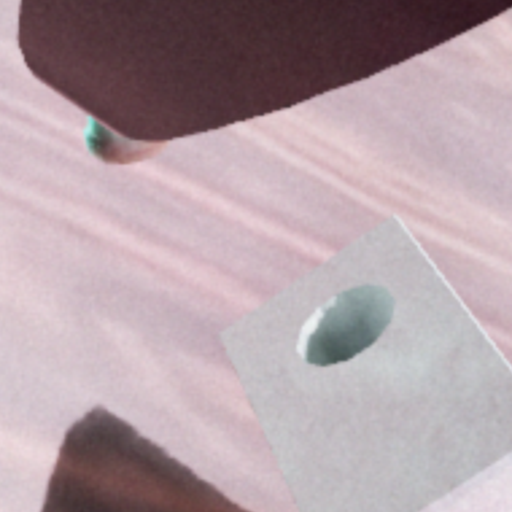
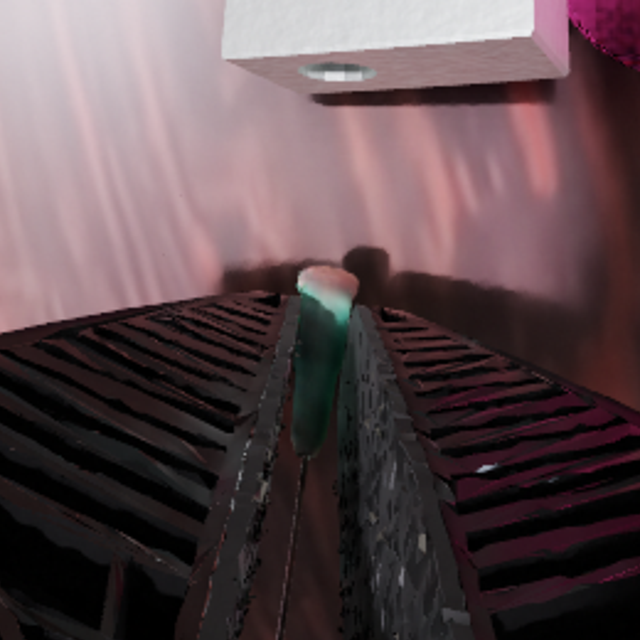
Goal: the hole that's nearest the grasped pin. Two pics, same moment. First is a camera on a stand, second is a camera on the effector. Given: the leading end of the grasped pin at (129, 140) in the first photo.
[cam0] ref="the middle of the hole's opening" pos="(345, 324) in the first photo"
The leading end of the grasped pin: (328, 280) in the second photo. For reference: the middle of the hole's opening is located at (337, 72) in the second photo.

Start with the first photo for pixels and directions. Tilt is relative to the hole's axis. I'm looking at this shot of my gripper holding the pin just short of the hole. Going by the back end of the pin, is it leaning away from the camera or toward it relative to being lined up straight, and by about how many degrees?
Toward the camera, 10°
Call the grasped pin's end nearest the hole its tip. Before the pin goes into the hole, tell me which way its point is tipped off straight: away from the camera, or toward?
Away
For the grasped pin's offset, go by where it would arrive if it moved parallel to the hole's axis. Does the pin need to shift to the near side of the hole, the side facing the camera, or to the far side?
near
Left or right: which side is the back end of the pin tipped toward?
Right
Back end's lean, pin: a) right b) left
a
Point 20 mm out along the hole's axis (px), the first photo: (209, 145)
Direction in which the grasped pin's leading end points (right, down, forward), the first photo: [0.18, 0.87, 0.47]
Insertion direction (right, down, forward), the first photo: [0.59, 0.74, 0.32]
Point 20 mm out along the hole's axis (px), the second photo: (329, 251)
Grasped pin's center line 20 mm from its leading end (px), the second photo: (307, 447)
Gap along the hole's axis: 23.1 mm
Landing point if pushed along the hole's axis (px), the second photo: (336, 82)
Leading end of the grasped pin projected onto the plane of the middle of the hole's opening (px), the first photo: (287, 344)
